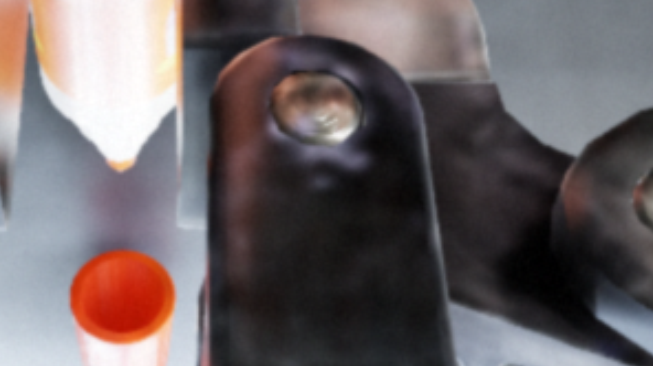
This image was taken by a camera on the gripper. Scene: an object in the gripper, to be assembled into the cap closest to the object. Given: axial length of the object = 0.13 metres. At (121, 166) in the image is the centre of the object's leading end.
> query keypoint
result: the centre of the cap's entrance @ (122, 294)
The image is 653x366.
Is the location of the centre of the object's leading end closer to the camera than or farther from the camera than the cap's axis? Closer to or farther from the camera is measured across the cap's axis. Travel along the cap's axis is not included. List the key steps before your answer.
Leading end at (121, 166), cap at (122, 294)
Gap along the axis ≈ 23.1 mm
Pushed straight in, it lands at (124, 264)
Its miss has a component of 29.7 px farther from the camera
Scale that way ≈ 6.45 px/mm
Offset = 29.7 / 6.45 = 4.6 mm
Final answer: farther

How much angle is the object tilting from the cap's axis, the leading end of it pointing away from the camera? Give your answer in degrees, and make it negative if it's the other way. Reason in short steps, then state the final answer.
If it were straight, the object would be seen about 35° from end-on
It's seen about 25° from end-on
Its back end leans 35 - 25 = 10° closer to the camera, so its leading end points farther from the camera
Final answer: 10

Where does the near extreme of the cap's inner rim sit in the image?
(123, 332)

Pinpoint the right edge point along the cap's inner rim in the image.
(164, 293)

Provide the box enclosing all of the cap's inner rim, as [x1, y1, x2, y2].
[80, 258, 164, 332]

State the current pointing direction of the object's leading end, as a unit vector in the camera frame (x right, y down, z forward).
[0.04, 0.50, 0.87]
